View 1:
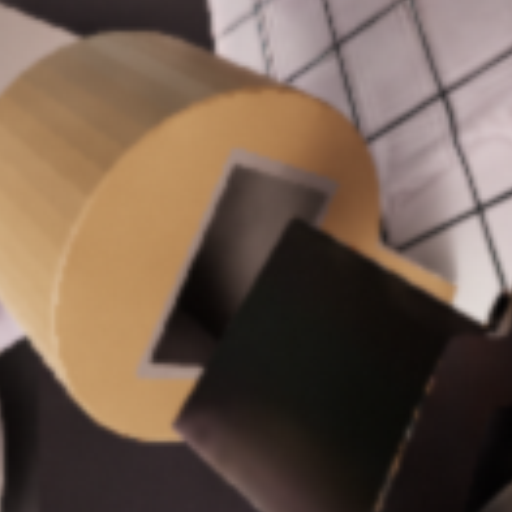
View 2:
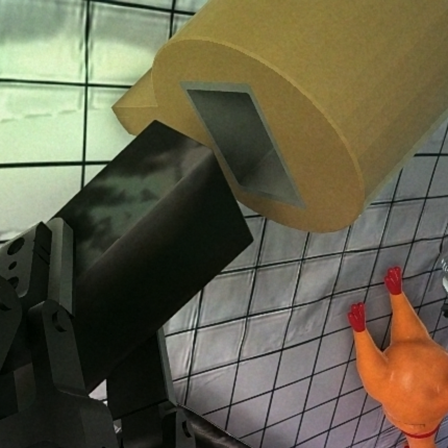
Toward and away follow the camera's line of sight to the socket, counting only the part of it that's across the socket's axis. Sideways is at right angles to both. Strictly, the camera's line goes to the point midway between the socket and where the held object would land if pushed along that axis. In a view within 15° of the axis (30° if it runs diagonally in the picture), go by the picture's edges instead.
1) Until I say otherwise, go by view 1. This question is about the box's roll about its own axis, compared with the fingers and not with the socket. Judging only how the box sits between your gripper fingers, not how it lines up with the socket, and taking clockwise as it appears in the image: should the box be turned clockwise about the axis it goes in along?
No

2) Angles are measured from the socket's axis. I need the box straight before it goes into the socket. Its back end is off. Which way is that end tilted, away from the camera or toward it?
Away from the camera.

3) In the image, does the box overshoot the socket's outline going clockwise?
Yes.

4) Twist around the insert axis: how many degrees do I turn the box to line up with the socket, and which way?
10°, counterclockwise

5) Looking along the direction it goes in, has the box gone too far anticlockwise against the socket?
No

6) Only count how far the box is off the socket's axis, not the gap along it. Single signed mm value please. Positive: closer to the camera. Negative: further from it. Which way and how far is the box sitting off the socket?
3

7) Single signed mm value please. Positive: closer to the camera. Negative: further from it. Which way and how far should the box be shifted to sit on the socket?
-3

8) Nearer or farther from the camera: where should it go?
farther

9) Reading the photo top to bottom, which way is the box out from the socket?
Toward the bottom
